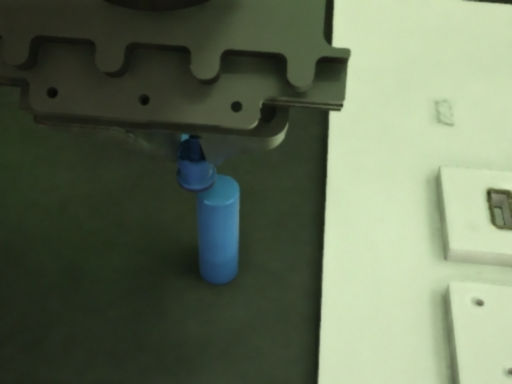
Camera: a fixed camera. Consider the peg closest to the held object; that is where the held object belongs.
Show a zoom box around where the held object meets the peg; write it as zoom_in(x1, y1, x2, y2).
zoom_in(130, 90, 280, 240)
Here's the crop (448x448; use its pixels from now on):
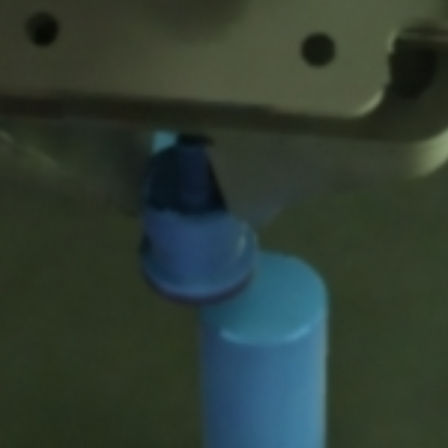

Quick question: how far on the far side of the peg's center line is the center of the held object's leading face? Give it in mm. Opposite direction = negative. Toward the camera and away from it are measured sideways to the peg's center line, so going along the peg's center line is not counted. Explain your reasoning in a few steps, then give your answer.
Lower end at (199, 263), peg at (262, 295)
Gap along the axis ≈ 4.7 mm
Pushed straight on, it lands at (200, 290)
Its miss has a component of 6.6 px to the far side
Scale that way ≈ 5.84 px/mm
Offset = 6.6 / 5.84 = 1.1 mm
Answer: +1.1

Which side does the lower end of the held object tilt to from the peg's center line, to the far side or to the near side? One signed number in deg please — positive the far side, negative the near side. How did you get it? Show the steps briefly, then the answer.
If it were straight, the held object would be seen about 45° from end-on
It's seen about 40° from end-on
Its top leans 45 - 40 = 5° to the near side, so its lower end points to the far side
Answer: +5
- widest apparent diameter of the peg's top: 130 px
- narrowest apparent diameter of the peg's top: 92 px
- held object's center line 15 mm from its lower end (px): (194, 180)
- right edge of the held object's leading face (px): (258, 261)
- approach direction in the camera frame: [-0.03, 0.69, 0.72]
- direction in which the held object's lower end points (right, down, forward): [-0.03, 0.63, 0.78]
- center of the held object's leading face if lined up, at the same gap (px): (262, 268)
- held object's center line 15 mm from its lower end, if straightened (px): (195, 172)
